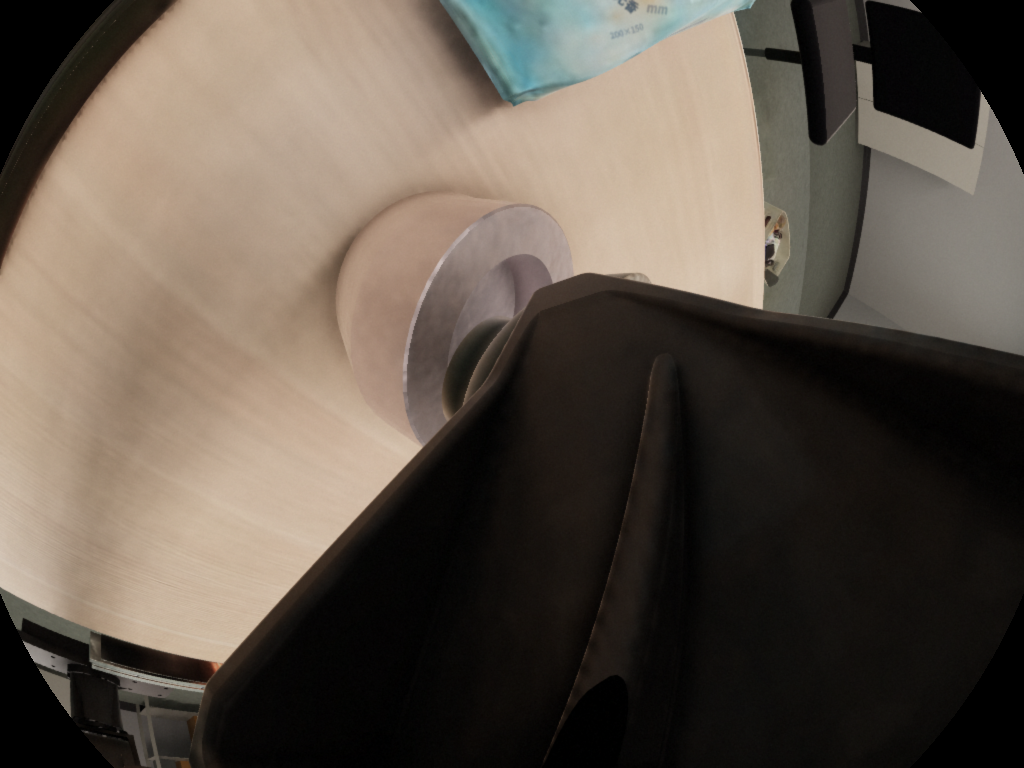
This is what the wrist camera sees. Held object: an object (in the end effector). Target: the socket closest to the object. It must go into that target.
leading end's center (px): [486, 375]
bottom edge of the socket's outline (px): [476, 420]
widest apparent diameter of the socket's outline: 175 px
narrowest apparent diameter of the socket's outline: 93 px
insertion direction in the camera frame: [-0.80, -0.36, 0.47]
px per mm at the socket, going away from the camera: 1.4
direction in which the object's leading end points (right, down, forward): [-0.79, -0.37, 0.48]
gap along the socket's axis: 0.0170 m
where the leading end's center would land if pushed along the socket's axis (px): [442, 355]
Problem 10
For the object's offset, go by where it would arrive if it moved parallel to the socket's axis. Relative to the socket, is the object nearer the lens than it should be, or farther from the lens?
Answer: Nearer
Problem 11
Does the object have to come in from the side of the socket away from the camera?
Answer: No
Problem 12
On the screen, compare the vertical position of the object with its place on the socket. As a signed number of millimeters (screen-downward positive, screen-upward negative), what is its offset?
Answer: +13.0 mm
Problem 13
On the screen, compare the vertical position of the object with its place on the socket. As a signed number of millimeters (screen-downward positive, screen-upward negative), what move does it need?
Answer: -13.0 mm
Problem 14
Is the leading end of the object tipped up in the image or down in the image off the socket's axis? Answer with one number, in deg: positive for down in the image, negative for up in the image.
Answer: -1
